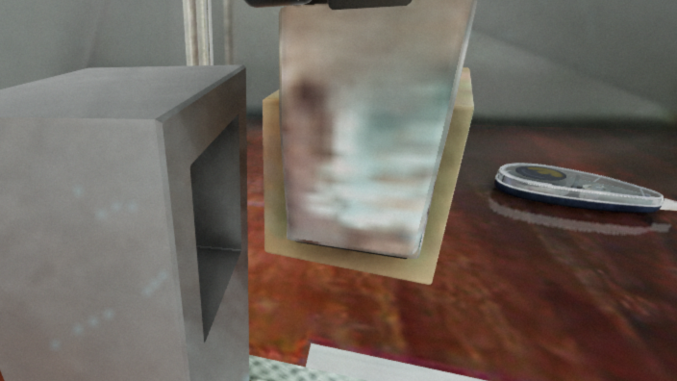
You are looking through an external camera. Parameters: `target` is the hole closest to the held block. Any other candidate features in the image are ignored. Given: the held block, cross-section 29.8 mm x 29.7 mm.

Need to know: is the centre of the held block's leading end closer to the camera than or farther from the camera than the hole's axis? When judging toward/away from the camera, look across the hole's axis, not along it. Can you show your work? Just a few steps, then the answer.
Leading end at [288, 156], hole at [222, 220]
Gap along the axis ≈ 10.1 mm
Pushed straight in, it lands at [240, 154]
Its miss has a component of 14.2 px farther from the camera
Scale that way ≈ 1.07 px/mm
Offset = 14.2 / 1.07 = 13.3 mm
=> farther
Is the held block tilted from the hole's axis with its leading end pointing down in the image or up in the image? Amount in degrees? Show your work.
Leading end at [288, 156]
20 mm back along its center line: [391, 165]
If it were straight, that would be at [391, 159]
The difference has a component of 7.4 px down in the image
At about 5.32 px/mm, that's 7.4 / 5.32 = 1.4 mm
Its back end leans asin(1.4 / 20) = 4° that way, so its leading end points up in the image
=> 4° up
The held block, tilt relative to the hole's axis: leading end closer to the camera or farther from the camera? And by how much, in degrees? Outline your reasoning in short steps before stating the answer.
If it were straight, the held block would be seen about 85° from end-on
It's seen about 73° from end-on
Its back end leans 85 - 73 = 12° closer to the camera, so its leading end points farther from the camera
=> 12° farther
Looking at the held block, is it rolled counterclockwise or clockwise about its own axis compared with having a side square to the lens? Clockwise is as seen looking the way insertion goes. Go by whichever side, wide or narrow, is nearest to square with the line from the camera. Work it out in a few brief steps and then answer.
Across its leading end, its midline runs from [287, 219] to [289, 80]
Square to the camera, that would run from [279, 226] to [297, 80]
So it's rolled about 21° counterclockwise
=> counterclockwise
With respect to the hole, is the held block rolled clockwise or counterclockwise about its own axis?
counterclockwise
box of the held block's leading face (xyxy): [261, 67, 311, 253]
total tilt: 12°
